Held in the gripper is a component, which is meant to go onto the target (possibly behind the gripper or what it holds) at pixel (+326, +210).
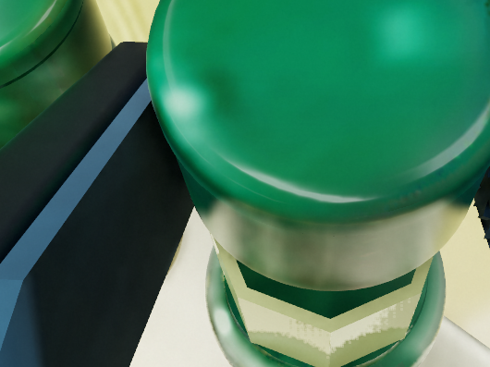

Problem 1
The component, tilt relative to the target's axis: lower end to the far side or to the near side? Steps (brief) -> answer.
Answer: If it were straight, the component would be seen about 28° from end-on
It's seen about 27° from end-on
Its tail end leans 28 - 27 = 1° to the near side, so its lower end points to the far side
So: far side
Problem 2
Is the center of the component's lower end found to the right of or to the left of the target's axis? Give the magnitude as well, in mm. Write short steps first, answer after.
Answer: Lower end at [331, 149], target at [326, 210]
Gap along the axis ≈ 3.9 mm
Pushed straight on, it lands at [331, 164]
Its miss has a component of 3.9 px right
Scale that way ≈ 8.35 px/mm
Offset = 3.9 / 8.35 = 0.5 mm
So: right, 0.5 mm
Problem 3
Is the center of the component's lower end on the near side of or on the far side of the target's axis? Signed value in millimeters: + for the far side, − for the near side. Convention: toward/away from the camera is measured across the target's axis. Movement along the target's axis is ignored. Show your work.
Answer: Lower end at [331, 149], target at [326, 210]
Gap along the axis ≈ 3.9 mm
Pushed straight on, it lands at [331, 164]
Its miss has a component of 46.1 px to the far side
Scale that way ≈ 7.56 px/mm
Offset = 46.1 / 7.56 = 6.1 mm
So: +6.1
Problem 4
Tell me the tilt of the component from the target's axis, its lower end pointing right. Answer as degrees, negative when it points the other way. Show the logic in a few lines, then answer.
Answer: Lower end at [331, 149]
20 mm back along its center line: [335, 54]
If it were straight, that would be at [334, 50]
The difference has a component of 1.8 px right
At about 10.56 px/mm, that's 1.8 / 10.56 = 0.2 mm
Its tail end leans asin(0.2 / 20) = 1° that way, so its lower end points left
So: -1
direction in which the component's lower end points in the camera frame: [-0.01, 0.45, 0.89]
